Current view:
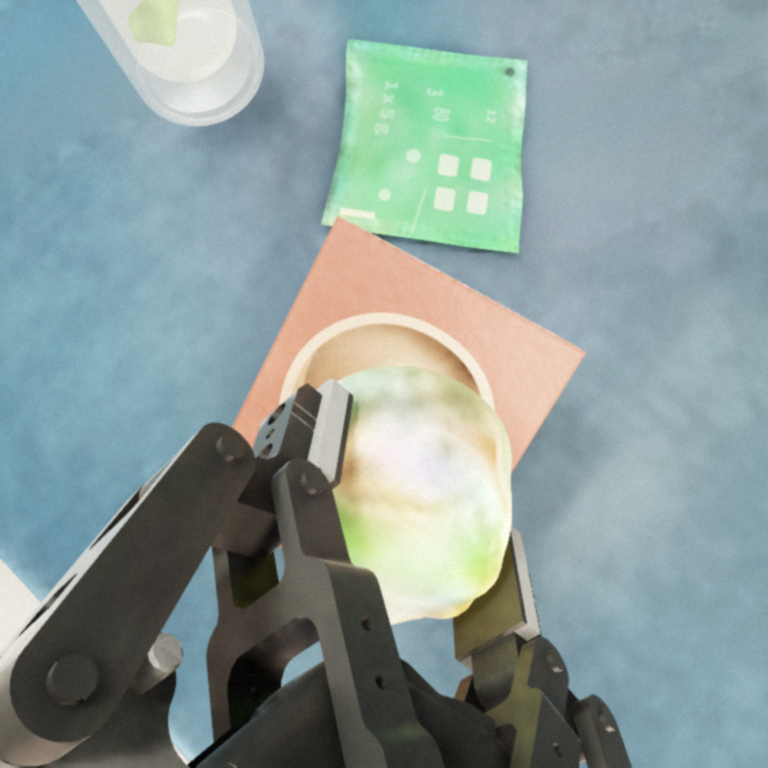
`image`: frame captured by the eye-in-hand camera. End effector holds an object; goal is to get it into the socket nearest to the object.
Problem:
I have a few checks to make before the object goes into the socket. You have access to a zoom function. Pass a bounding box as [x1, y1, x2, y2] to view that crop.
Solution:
[220, 300, 680, 760]
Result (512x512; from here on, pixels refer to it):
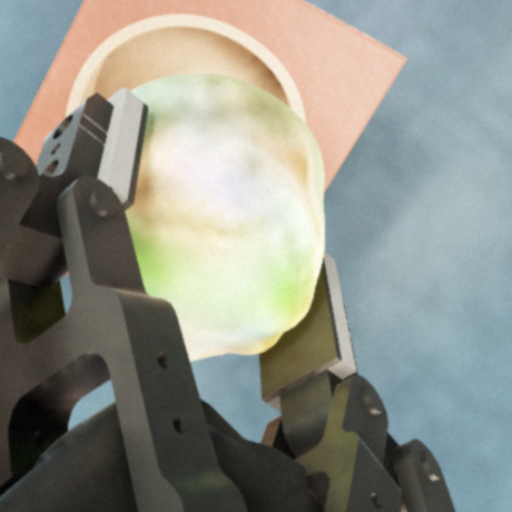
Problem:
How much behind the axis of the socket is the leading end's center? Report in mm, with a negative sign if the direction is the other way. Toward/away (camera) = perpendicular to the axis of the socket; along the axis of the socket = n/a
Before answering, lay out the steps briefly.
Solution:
Leading end at (204, 162), socket at (184, 132)
Gap along the axis ≈ 22.2 mm
Pushed straight in, it lands at (207, 139)
Its miss has a component of 3.6 px away from the viewer
Scale that way ≈ 3.2 px/mm
Offset = 3.6 / 3.2 = 1.1 mm
Answer: 1.1
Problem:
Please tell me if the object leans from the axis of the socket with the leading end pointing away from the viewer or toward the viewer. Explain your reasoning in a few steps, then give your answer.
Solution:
If it were straight, the object would be seen about 18° from end-on
It's seen about 41° from end-on
Its back end leans 41 - 18 = 23° away from the viewer, so its leading end points toward the viewer
Answer: toward
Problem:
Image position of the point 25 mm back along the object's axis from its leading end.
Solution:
(197, 229)
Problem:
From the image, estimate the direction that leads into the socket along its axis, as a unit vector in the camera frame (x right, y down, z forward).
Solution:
[0.06, -0.21, 0.98]
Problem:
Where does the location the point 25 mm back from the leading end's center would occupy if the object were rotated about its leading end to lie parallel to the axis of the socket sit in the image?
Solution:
(201, 194)
